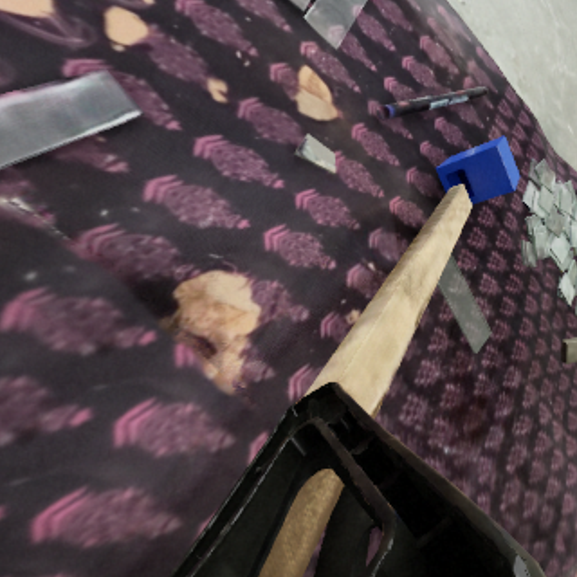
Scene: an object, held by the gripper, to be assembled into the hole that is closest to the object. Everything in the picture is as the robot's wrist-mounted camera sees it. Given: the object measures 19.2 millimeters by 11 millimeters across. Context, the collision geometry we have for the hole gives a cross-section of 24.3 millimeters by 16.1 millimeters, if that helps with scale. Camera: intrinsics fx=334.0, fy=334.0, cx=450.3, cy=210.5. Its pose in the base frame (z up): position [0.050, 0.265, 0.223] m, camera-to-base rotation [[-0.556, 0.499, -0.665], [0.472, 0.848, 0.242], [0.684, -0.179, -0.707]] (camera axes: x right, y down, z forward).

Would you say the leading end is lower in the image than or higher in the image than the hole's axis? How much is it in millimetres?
lower, 3 mm

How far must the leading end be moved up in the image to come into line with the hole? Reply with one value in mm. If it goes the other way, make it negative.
3
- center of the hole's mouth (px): (460, 185)
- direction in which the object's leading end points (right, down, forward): [0.23, -0.39, 0.89]

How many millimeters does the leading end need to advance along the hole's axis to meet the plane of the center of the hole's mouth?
Can't tell exactly at this size: roughly 10 to 38 mm. A closer look would help.
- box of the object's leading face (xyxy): [450, 183, 472, 210]

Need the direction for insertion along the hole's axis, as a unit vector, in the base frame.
[-0.93, 0.04, -0.38]

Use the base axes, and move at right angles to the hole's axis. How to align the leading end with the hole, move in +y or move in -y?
-y
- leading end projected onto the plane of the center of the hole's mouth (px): (467, 189)
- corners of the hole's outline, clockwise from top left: (445, 174), (463, 168), (475, 196), (457, 202)

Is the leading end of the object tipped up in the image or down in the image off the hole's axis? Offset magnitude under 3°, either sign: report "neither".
neither

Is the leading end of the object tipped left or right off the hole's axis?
left

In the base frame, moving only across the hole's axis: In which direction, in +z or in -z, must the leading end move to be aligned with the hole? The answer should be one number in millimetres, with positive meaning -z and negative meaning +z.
3
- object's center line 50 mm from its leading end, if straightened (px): (441, 223)

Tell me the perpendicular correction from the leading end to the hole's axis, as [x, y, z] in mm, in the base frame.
[1.2, -5.4, -3.4]
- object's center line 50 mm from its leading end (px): (444, 226)
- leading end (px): (461, 197)

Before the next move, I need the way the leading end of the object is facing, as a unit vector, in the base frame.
[-0.92, -0.01, -0.40]
